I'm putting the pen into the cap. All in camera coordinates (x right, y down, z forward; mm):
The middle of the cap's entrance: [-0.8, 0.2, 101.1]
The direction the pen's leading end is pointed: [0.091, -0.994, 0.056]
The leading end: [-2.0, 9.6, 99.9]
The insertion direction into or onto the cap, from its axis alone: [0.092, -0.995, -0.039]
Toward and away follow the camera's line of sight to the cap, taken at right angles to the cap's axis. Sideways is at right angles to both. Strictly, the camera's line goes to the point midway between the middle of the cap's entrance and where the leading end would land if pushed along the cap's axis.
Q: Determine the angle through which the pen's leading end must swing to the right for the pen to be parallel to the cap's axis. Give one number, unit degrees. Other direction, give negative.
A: 0
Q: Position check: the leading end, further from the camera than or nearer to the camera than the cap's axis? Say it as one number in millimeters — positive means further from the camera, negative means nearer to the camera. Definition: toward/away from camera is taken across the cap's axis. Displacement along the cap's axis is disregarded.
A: -1.6
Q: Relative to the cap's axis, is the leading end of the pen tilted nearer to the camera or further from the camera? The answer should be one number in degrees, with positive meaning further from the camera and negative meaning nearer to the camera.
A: 5
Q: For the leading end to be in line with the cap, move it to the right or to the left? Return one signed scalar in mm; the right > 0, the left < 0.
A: 0.3
